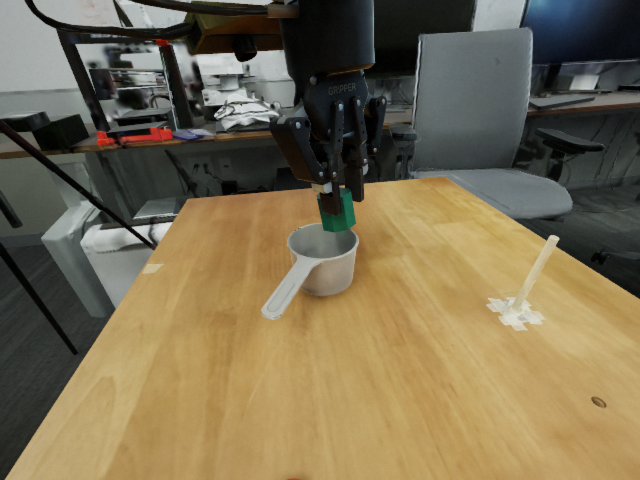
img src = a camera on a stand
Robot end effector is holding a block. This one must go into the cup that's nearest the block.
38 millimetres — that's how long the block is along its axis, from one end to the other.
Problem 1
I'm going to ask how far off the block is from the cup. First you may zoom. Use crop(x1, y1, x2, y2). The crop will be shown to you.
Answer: crop(250, 170, 420, 340)
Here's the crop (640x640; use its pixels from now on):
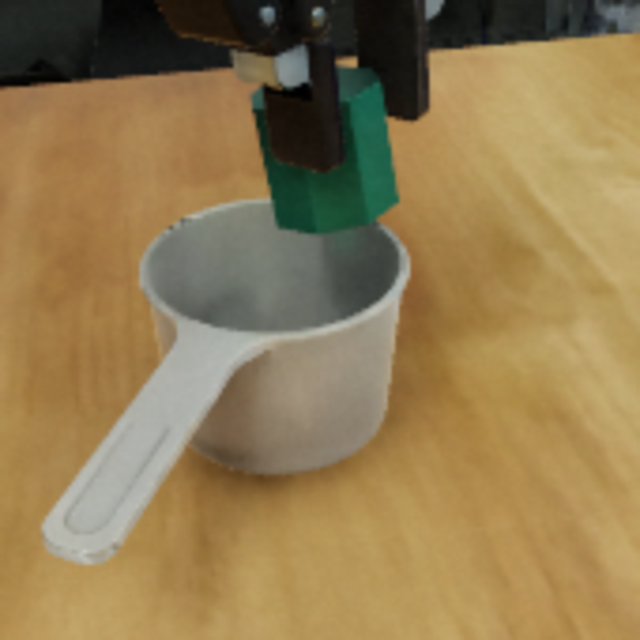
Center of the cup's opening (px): (273, 260)
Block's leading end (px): (335, 205)
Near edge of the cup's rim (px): (271, 332)
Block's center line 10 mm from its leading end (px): (329, 176)
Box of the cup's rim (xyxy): [147, 201, 399, 332]
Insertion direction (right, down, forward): [0.04, 0.85, 0.52]
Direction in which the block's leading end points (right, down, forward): [0.19, 0.88, 0.43]
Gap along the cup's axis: 22.2 mm
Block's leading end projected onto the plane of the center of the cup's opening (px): (335, 267)

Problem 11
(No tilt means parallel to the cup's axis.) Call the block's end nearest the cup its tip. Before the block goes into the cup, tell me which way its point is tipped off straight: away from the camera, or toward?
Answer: Toward

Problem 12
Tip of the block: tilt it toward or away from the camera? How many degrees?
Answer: Away, 5°

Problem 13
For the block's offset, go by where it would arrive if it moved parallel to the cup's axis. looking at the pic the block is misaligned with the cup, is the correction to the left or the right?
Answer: to the left

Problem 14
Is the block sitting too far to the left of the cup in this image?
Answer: No

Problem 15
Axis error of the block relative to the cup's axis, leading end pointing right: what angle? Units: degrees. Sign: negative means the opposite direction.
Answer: 9

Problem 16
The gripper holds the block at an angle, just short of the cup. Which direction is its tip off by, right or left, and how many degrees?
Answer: Right, 9 degrees

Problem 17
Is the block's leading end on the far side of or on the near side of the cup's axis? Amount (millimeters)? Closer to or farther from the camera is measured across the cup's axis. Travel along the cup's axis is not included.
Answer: Hard to tell from this view: somewhere between 10.0 mm to the near side and 0.0 mm. A closer look or another angle would help.
